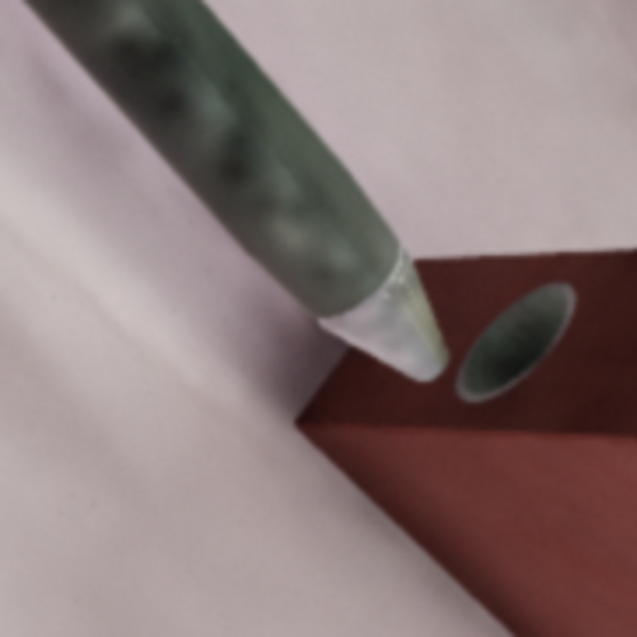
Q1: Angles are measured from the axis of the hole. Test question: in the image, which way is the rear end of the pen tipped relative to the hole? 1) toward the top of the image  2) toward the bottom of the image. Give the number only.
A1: 1
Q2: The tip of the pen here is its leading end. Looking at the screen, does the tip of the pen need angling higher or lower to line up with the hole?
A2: Higher
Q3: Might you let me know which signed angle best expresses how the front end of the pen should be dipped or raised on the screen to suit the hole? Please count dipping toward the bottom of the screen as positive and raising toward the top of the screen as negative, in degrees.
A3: -4°
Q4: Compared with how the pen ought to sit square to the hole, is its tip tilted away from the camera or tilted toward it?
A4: Away from the camera
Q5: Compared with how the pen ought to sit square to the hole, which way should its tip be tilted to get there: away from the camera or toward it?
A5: Toward it
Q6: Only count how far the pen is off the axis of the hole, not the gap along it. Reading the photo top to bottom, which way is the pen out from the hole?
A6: Toward the bottom
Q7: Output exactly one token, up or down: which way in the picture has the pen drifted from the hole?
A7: down
